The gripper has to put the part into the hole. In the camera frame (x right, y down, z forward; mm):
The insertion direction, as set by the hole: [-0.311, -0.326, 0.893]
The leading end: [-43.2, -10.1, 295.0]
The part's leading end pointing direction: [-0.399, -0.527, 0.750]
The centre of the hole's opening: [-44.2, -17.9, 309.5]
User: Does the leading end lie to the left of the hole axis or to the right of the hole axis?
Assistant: left
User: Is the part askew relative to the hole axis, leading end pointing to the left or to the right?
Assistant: left
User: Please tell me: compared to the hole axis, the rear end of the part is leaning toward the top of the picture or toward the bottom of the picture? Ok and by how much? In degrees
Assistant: 13.8° down
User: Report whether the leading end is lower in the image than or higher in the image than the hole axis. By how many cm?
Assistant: 0.2 cm lower
